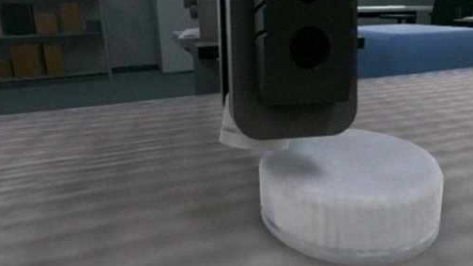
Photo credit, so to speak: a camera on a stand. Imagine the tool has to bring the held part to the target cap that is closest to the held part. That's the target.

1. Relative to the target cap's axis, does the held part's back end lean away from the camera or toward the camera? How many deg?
13° away
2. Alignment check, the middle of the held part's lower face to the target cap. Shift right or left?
right
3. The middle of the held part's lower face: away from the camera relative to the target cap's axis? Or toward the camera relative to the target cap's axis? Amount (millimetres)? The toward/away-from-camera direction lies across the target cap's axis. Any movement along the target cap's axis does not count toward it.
6 mm toward
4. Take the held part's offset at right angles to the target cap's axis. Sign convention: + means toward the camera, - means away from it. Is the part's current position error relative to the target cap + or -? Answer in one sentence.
The error is +.
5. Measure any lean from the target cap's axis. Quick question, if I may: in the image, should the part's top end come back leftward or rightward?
It should come back 6° leftward.
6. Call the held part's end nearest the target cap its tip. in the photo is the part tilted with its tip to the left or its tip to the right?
left
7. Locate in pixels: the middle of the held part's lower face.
[253, 143]
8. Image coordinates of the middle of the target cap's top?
[347, 155]
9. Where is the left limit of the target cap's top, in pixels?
[262, 153]
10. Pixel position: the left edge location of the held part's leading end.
[219, 139]
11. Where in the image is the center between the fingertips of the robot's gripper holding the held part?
[279, 87]
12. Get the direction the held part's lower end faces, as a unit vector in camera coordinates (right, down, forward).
[-0.11, 0.99, 0.04]
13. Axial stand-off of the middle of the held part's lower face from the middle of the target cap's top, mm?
5 mm
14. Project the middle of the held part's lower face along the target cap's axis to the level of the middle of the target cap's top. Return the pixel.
[254, 164]
